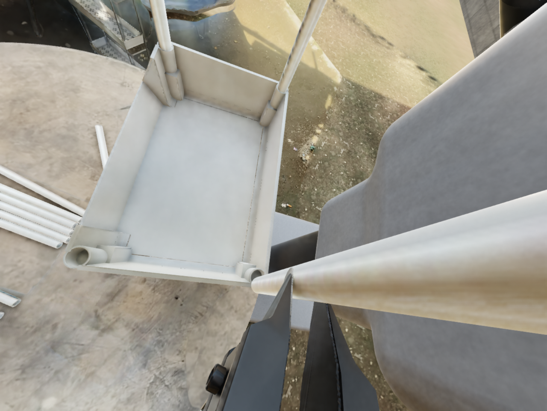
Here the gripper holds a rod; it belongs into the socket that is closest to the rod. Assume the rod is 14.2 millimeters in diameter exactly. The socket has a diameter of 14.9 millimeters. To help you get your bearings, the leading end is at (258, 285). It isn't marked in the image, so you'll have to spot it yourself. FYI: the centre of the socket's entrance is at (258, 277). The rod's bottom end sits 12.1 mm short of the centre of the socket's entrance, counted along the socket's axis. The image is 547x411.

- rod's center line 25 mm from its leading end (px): (263, 284)
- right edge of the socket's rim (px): (265, 277)
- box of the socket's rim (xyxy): [250, 269, 265, 285]
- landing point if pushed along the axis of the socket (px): (255, 284)
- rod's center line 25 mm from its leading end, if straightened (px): (265, 287)
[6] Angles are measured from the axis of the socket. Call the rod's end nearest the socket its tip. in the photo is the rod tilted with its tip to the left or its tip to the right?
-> right
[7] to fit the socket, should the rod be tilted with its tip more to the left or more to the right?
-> left
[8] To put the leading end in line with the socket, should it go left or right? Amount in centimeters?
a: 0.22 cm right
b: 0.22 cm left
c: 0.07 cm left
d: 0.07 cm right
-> a
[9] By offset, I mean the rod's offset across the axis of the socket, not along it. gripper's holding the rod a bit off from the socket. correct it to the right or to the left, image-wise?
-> to the right
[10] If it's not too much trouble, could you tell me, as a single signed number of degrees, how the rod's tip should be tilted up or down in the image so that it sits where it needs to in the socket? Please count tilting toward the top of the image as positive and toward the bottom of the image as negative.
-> +5°
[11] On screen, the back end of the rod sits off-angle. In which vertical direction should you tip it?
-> Down
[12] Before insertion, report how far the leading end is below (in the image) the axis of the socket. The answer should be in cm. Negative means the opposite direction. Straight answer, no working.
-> 0.62
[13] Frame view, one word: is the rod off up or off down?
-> down
